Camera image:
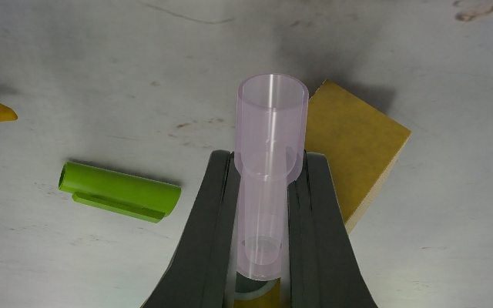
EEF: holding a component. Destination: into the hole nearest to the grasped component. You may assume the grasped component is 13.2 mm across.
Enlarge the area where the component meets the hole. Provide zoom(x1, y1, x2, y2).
zoom(80, 18, 370, 308)
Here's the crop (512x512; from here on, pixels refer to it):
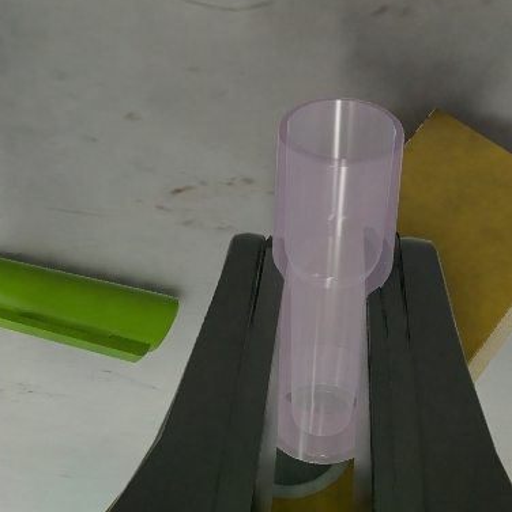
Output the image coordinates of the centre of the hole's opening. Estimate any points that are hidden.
(288, 428)
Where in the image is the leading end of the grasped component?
(321, 420)
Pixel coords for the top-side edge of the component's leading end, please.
(319, 379)
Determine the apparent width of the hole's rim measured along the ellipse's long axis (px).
114
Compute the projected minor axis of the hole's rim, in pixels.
112
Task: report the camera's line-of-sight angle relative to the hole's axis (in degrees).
13
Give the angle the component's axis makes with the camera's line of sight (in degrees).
42
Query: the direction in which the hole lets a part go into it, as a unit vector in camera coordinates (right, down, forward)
[0.02, 0.40, 0.92]
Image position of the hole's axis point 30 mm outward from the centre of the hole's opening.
(280, 355)
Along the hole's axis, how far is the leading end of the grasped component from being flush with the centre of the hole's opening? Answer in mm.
Hard to tell when looking along the axis: probably 0 to 12 mm. A side view would settle it.
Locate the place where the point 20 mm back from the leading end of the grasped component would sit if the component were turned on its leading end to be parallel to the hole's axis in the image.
(321, 372)
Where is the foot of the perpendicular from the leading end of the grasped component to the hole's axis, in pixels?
(287, 417)
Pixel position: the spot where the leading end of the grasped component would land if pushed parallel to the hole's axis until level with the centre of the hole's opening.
(320, 431)
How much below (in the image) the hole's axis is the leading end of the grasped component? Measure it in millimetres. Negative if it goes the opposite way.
0.4
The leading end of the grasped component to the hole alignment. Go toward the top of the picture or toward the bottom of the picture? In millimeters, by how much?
0.4 mm up
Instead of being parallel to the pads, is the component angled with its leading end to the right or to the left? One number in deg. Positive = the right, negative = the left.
0
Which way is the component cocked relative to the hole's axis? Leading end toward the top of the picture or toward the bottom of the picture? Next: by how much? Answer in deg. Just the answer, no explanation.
28° down
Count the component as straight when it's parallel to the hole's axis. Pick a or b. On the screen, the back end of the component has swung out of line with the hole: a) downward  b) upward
b
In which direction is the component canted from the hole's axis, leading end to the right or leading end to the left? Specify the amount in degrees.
3° left
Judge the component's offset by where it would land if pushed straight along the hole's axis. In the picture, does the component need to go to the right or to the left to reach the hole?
It needs to go to the left.
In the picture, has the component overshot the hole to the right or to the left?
It has overshot to the right.
